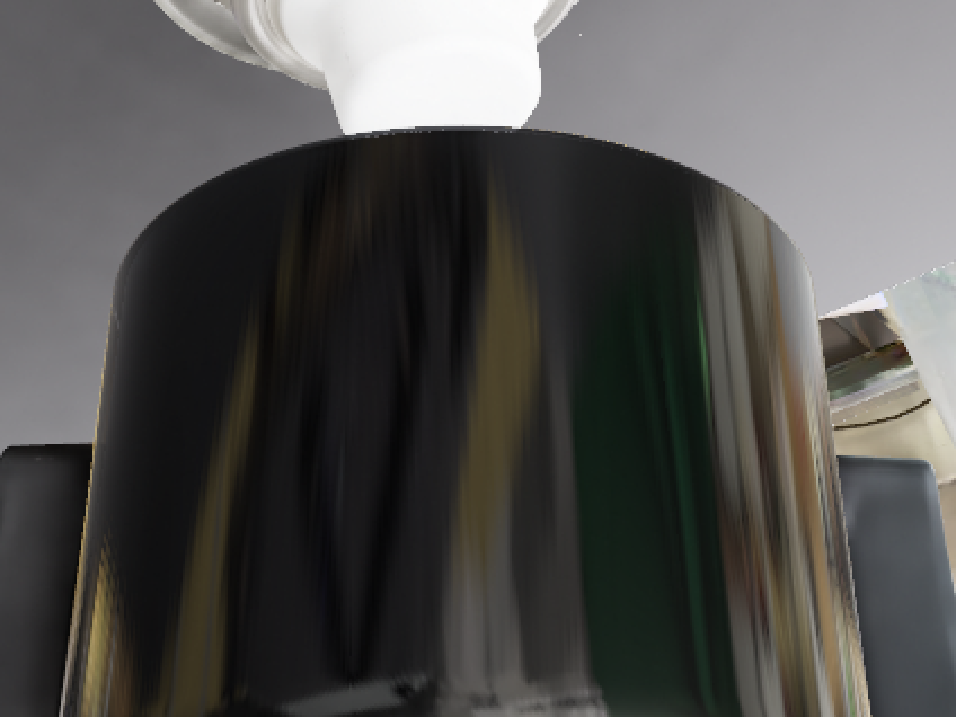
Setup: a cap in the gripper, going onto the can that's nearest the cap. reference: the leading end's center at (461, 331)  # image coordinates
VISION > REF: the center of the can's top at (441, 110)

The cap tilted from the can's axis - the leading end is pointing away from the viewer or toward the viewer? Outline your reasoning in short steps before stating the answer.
If it were straight, the cap would be seen about 63° from end-on
It's seen about 60° from end-on
Its rear end leans 63 - 60 = 3° toward the viewer, so its leading end points away from the viewer
Answer: away

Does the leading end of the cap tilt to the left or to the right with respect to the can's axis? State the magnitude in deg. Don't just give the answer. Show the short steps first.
Leading end at (461, 331)
20 mm back along its center line: (461, 583)
If it were straight, that would be at (513, 582)
The difference has a component of 50.7 px to the left
At about 14.39 px/mm, that's 50.7 / 14.39 = 3.5 mm
Its rear end leans asin(3.5 / 20) = 10° that way, so its leading end points to the right
Answer: 10 degrees right

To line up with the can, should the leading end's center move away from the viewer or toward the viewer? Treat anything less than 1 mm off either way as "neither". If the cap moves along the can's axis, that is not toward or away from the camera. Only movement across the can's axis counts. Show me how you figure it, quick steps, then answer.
Leading end at (461, 331), can at (441, 110)
Gap along the axis ≈ 20.6 mm
Pushed straight on, it lands at (416, 117)
Its miss has a component of 1.4 px away from the viewer
Scale that way ≈ 6.88 px/mm
Offset = 1.4 / 6.88 = 0.2 mm
Answer: neither
